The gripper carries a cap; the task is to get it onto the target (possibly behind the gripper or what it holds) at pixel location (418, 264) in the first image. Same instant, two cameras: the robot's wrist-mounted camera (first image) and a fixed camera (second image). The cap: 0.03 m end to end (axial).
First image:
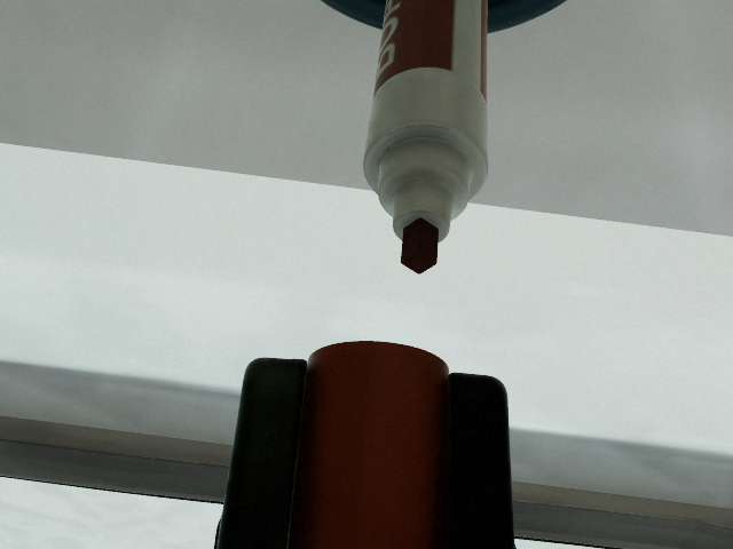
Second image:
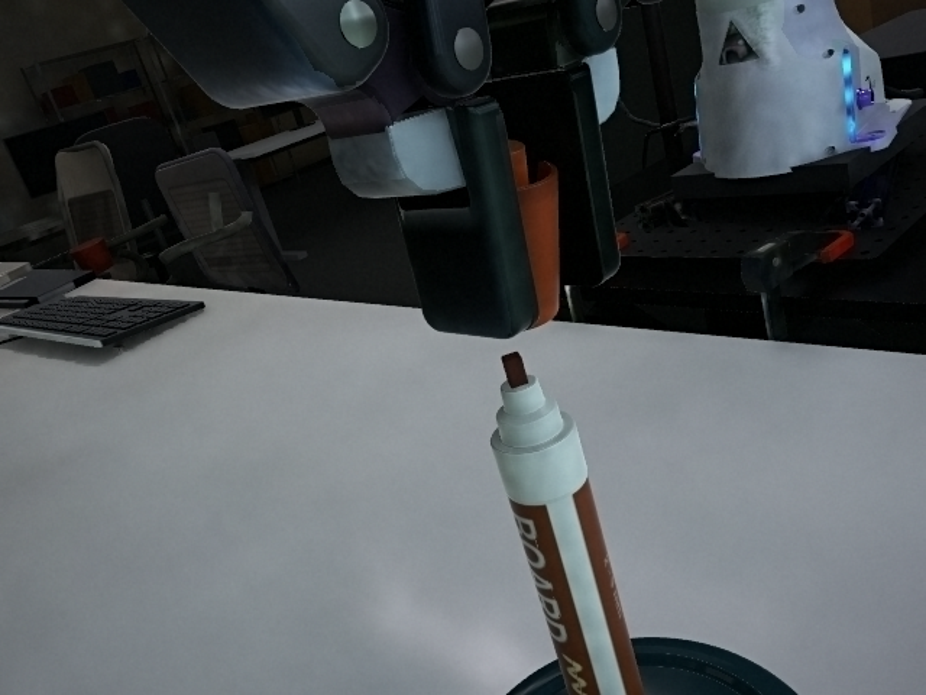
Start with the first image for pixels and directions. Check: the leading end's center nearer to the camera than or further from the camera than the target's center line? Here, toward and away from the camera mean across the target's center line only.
Further
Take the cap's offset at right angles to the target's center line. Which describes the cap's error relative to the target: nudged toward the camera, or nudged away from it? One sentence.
It's nudged away from the camera.
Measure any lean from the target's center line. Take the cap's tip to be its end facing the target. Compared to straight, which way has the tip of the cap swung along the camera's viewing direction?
Toward the camera
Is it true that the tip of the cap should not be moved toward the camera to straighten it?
Yes
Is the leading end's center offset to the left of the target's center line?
Yes
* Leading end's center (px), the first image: (378, 365)
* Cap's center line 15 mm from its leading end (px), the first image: (370, 483)
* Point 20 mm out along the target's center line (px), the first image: (409, 398)
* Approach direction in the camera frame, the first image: [0.09, -0.78, 0.62]
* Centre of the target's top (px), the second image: (510, 355)
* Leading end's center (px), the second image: (509, 310)
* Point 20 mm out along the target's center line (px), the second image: (483, 261)
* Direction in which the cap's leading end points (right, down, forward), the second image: [0.09, 0.87, 0.48]
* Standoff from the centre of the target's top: 12 mm
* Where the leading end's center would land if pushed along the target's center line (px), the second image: (525, 367)
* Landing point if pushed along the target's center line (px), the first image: (385, 292)
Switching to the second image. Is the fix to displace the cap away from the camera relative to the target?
Yes
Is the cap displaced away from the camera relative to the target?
No
